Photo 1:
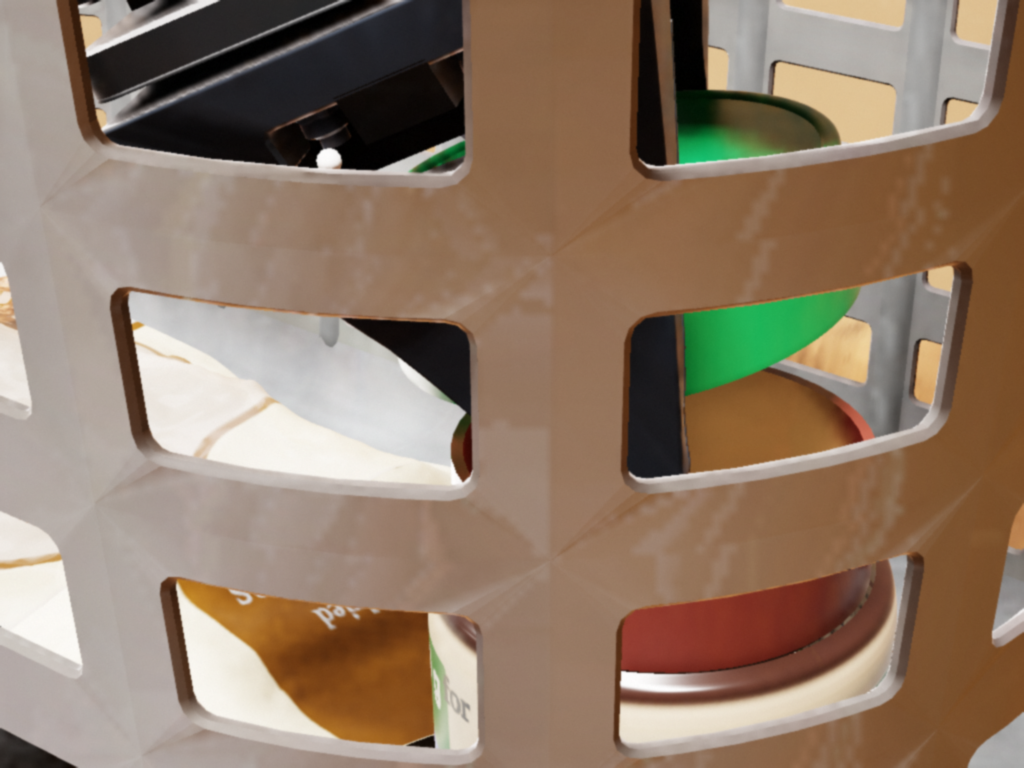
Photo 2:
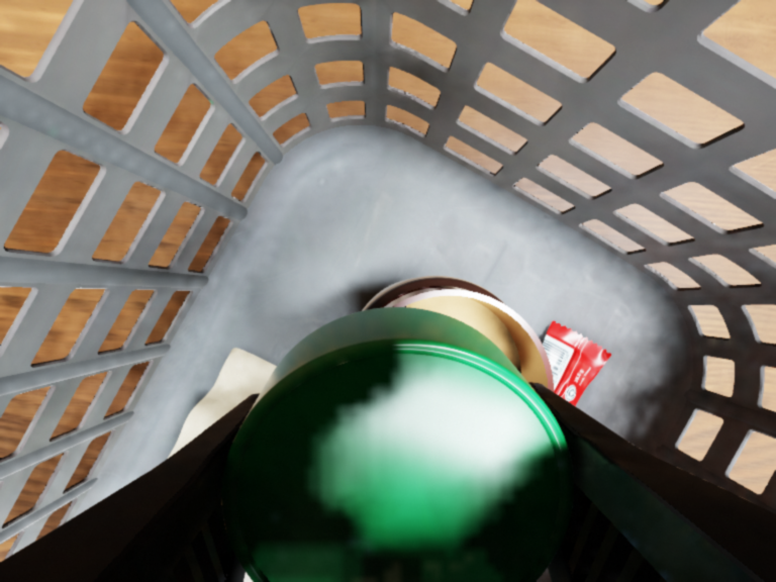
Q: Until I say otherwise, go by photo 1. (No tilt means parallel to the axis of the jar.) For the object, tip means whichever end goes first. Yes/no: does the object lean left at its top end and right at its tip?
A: yes
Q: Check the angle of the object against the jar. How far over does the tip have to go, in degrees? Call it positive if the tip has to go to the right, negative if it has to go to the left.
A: -10.2°
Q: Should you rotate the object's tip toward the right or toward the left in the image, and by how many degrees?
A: Toward the left, 10.2°
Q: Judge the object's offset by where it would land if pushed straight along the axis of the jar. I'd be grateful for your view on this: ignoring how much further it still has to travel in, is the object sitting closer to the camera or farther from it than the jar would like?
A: farther
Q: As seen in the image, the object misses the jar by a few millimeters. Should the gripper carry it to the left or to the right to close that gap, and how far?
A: To the right, 5.2 mm
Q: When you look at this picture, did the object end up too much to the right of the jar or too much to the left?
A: left
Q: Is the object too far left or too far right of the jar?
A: left
